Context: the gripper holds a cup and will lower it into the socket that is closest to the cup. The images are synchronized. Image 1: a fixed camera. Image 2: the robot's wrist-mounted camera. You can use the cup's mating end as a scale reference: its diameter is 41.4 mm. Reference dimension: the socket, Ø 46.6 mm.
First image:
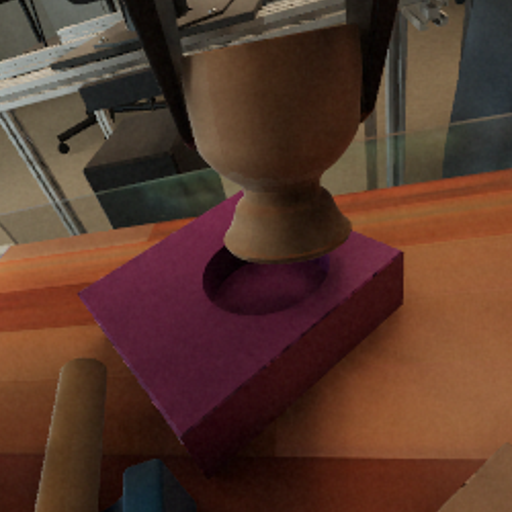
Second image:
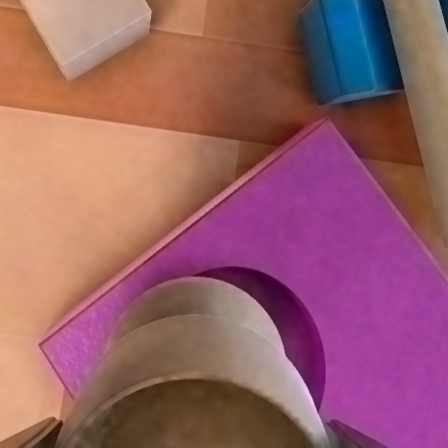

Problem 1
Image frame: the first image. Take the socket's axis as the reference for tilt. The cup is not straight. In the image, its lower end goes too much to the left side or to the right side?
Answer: left

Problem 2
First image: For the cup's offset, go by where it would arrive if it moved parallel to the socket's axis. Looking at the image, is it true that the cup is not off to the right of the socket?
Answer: No

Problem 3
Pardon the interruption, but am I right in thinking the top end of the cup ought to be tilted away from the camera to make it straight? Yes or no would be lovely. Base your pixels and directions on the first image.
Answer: No

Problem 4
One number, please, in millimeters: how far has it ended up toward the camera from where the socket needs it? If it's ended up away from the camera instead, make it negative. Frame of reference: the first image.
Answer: +3.6 mm
